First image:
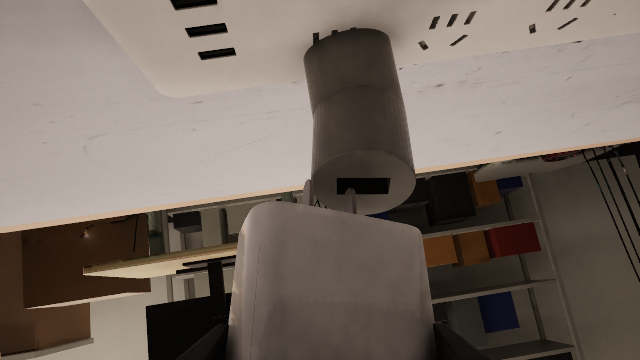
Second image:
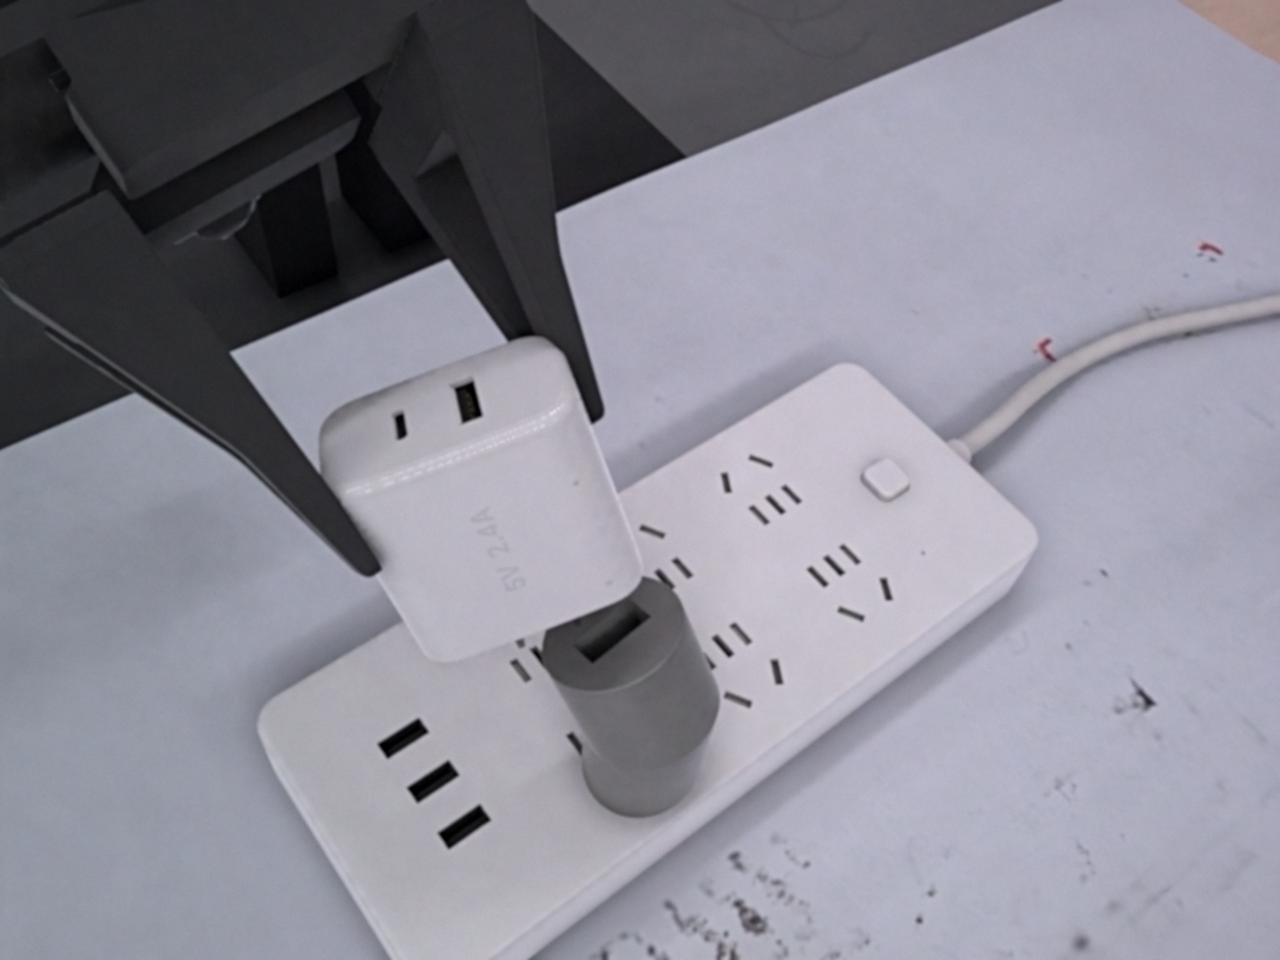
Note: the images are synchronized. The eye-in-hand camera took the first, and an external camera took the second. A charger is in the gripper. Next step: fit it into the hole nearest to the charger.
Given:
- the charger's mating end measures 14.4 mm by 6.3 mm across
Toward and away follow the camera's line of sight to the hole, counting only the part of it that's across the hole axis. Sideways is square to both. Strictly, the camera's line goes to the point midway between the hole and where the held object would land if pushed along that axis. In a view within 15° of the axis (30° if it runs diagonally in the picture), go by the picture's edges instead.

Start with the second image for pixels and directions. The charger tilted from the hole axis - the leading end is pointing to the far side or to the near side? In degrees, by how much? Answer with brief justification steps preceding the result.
Leading end at [550, 632]
50 mm back along its center line: [471, 472]
If it were straight, that would be at [457, 466]
The difference has a component of 11.1 px to the near side
At about 2.98 px/mm, that's 11.1 / 2.98 = 3.7 mm
Its tail end leans asin(3.7 / 50) = 4° that way, so its leading end points to the far side
Answer: Far side, 4 degrees
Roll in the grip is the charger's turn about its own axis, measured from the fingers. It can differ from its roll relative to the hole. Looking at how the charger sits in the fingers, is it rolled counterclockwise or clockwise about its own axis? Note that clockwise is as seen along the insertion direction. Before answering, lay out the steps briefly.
Across its leading end, its midline runs from [519, 643] to [581, 620]
Square in the fingers, that would run from [523, 652] to [576, 612]
So it's rolled about 22° clockwise
Answer: Clockwise
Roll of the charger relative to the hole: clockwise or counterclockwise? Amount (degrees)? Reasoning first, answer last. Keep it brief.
Across its leading end, its midline runs from [519, 643] to [581, 620]
Matched to the hole, that would run from [523, 652] to [576, 612]
So it's rolled about 23° clockwise
Answer: Clockwise, 23 degrees
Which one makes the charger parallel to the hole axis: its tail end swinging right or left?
Left
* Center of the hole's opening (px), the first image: [362, 186]
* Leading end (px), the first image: [328, 185]
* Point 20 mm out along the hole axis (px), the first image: [365, 241]
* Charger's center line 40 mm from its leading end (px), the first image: [330, 321]
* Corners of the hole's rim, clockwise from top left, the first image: [336, 178], [390, 177], [388, 194], [336, 194]
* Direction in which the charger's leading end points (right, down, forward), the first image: [0.00, -0.83, 0.56]
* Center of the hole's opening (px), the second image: [611, 630]
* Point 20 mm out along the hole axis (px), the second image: [580, 569]
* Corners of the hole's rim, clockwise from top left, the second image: [571, 644], [629, 598], [651, 616], [592, 664]
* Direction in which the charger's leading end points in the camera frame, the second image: [0.25, 0.69, 0.68]
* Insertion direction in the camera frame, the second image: [0.31, 0.72, 0.62]
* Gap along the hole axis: 4.6 mm
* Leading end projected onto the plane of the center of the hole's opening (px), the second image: [557, 645]
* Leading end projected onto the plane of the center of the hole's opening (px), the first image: [329, 173]
